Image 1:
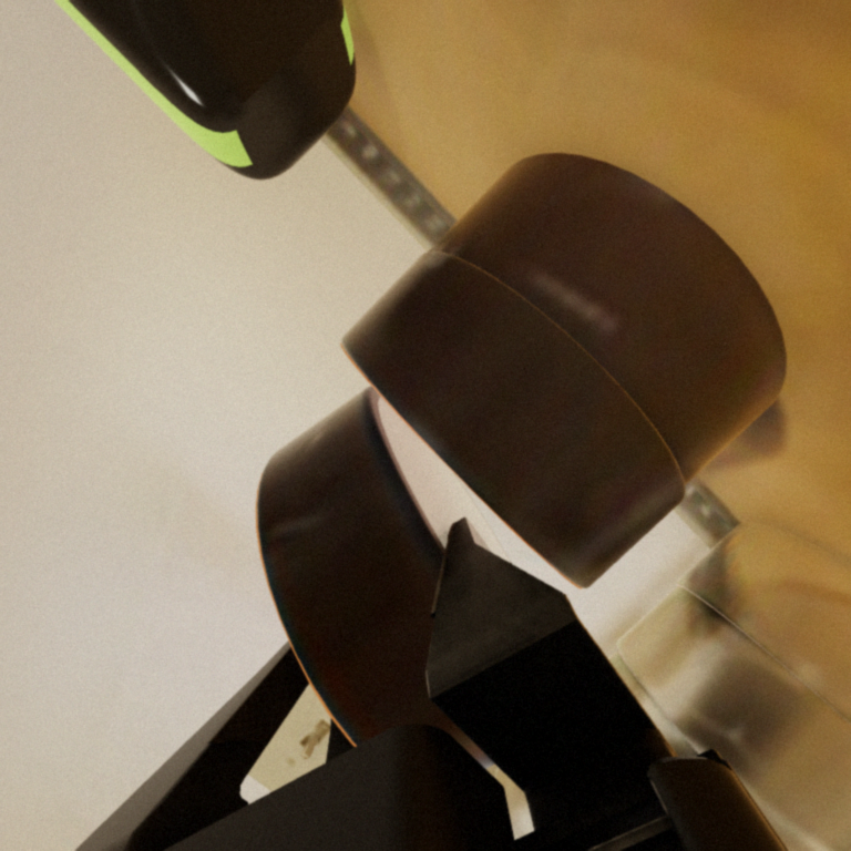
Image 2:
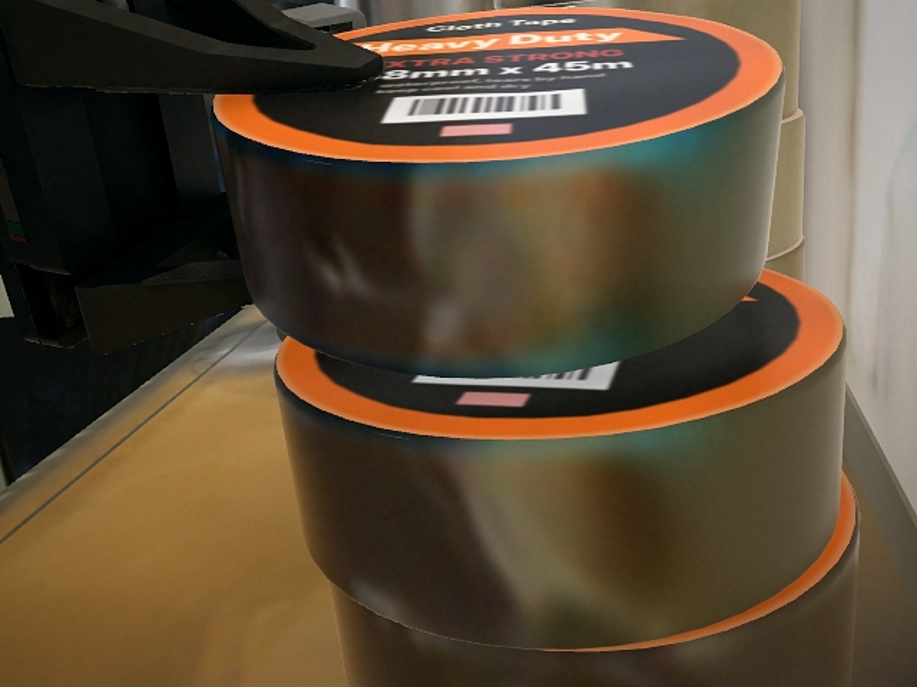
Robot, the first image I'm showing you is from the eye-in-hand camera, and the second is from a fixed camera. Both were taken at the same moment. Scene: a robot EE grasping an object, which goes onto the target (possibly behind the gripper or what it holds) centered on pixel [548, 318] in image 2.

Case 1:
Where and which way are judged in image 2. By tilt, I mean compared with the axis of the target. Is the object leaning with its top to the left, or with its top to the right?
Top to the right
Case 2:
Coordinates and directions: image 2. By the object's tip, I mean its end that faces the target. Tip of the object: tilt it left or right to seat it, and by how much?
Right by 1.6°
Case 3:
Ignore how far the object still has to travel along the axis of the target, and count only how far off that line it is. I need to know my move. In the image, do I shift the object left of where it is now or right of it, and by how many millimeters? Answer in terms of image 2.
Right of it, 11 mm
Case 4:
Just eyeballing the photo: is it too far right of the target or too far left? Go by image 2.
It's too far left.
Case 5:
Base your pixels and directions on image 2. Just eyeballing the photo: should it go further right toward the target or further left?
It should go further right.
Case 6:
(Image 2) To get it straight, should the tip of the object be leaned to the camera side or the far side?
Lean it 11.0° to the camera side.
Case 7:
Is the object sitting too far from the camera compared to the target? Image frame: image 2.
Yes
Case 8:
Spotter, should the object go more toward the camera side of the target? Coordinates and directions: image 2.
Yes
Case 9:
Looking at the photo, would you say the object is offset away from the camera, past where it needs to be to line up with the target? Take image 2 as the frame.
Yes
